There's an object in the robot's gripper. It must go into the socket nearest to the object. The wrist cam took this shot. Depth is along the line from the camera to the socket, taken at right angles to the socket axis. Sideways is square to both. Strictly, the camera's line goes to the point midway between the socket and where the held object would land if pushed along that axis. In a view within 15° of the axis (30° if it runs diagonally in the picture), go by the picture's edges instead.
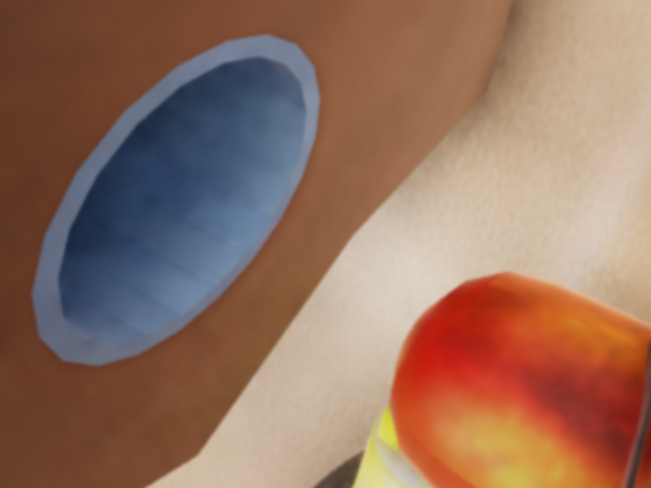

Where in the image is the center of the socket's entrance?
[200, 199]
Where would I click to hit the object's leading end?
[419, 333]
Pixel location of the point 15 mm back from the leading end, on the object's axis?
[571, 426]
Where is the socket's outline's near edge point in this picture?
[115, 149]
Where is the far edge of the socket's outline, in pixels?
[260, 234]
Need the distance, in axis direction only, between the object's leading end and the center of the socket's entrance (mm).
15.1 mm
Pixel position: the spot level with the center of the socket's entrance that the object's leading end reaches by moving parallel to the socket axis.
[271, 250]
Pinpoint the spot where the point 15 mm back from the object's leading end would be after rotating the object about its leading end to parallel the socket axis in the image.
[574, 421]
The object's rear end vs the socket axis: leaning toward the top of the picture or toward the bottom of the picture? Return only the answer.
Down
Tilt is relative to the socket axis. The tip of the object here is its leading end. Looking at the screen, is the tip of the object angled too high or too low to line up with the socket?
Too high
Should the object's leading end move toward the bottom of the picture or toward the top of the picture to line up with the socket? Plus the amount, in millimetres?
Up, 0.7 mm
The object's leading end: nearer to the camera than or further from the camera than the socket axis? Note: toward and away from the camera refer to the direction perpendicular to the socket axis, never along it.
Further
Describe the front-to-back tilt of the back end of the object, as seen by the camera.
Leaning toward the camera
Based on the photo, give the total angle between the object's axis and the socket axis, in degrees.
3 degrees
